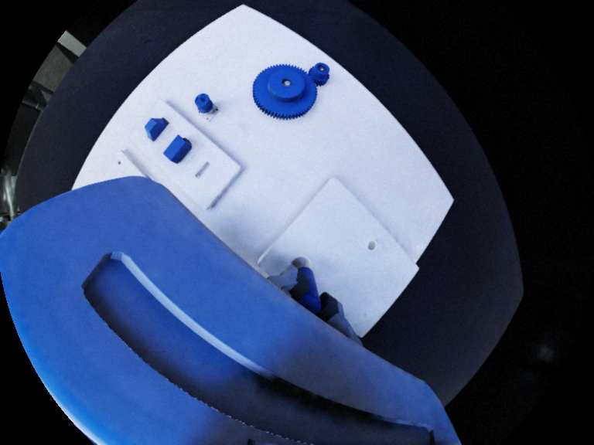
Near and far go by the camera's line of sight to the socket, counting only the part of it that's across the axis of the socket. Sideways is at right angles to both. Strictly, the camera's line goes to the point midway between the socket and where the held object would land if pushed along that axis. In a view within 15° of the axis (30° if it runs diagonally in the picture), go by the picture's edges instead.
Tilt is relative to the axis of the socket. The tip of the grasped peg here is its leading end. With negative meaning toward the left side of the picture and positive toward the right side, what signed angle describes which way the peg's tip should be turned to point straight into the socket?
-9°
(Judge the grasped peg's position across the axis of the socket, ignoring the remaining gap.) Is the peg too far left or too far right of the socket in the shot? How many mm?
Left, 1.7 mm
